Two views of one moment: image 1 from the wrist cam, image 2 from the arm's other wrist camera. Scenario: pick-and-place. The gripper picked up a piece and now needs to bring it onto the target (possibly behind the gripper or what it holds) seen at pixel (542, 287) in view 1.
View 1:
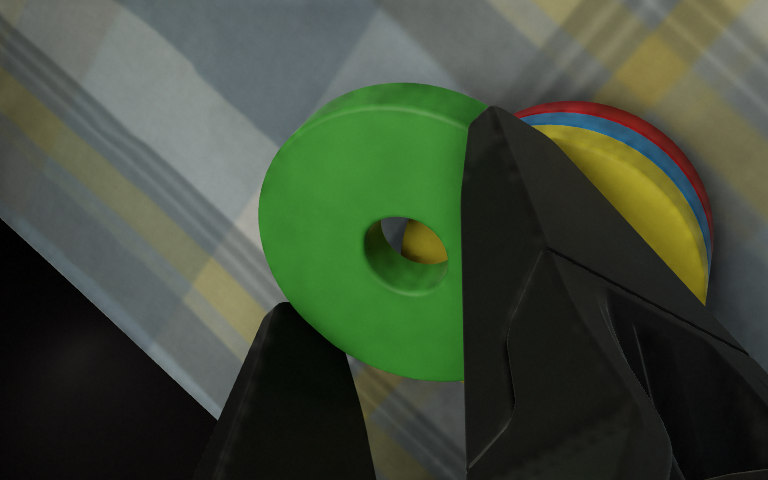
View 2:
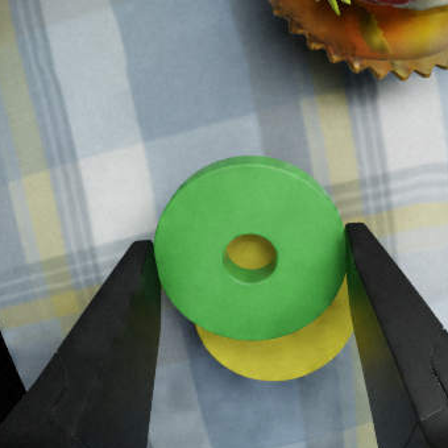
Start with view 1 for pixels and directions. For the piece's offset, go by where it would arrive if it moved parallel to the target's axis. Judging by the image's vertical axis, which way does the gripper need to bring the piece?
Down

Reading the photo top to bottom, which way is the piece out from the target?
Toward the top

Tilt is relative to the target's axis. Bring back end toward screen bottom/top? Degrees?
Toward screen top, 10.5°

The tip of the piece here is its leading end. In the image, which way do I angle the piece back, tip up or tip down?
Tip down

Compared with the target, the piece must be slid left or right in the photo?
Right

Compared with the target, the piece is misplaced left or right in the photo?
Left

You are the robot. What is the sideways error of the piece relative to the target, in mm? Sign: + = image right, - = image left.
-16.8 mm

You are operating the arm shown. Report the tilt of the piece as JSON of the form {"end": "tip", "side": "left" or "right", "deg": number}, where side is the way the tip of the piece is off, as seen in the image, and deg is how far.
{"end": "tip", "side": "left", "deg": 1.9}

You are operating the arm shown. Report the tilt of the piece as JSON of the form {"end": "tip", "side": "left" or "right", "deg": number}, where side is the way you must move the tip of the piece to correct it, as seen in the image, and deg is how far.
{"end": "tip", "side": "right", "deg": 1.9}
